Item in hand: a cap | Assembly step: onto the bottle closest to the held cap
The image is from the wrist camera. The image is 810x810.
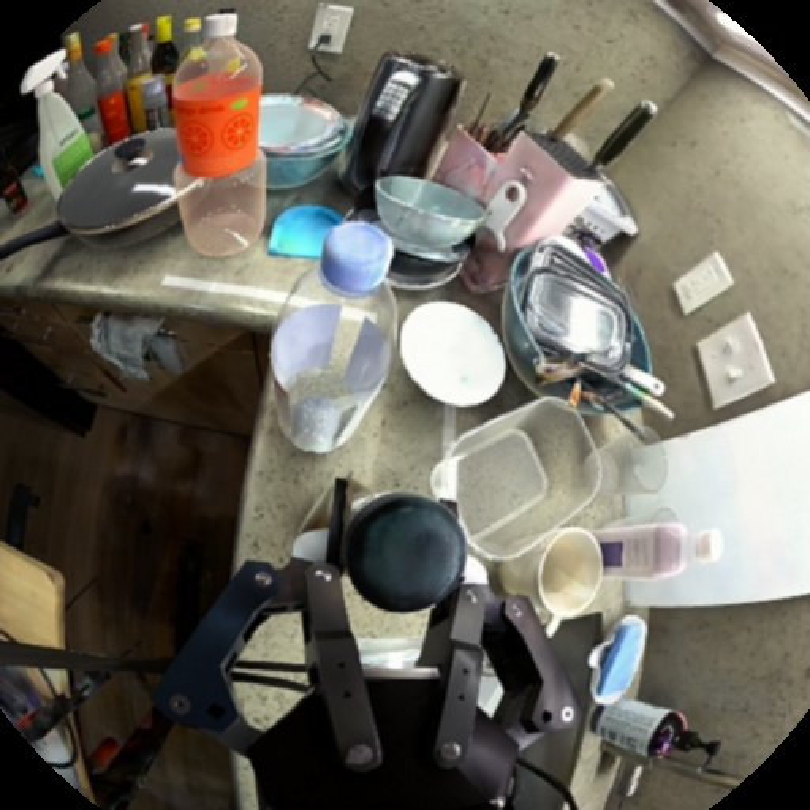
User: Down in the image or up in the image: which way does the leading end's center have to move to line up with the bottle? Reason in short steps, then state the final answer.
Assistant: Leading end at (400, 546), bottle at (391, 532)
Gap along the axis ≈ 23.2 mm
Pushed straight on, it lands at (384, 544)
Its miss has a component of 11.8 px down in the image
Scale that way ≈ 2.31 px/mm
Offset = 11.8 / 2.31 = 5.1 mm
Answer: Up
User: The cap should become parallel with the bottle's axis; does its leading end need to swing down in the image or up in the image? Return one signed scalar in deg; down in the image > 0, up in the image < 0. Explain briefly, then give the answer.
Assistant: Leading end at (400, 546)
10 mm back along its center line: (407, 554)
If it were straight, that would be at (408, 548)
The difference has a component of 6.4 px down in the image
At about 2.93 px/mm, that's 6.4 / 2.93 = 2.2 mm
Its tail end leans asin(2.2 / 10) = 13° that way, so its leading end points up in the image
Answer: 13
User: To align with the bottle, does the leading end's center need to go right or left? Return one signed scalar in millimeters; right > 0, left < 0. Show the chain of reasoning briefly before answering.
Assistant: Leading end at (400, 546), bottle at (391, 532)
Gap along the axis ≈ 23.2 mm
Pushed straight on, it lands at (384, 544)
Its miss has a component of 6.4 px left
Scale that way ≈ 2.29 px/mm
Offset = 6.4 / 2.29 = 2.8 mm
Answer: 2.8
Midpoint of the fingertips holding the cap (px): (392, 499)
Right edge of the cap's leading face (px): (453, 545)
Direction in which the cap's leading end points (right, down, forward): [-0.24, 0.12, 0.96]
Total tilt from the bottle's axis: 13°
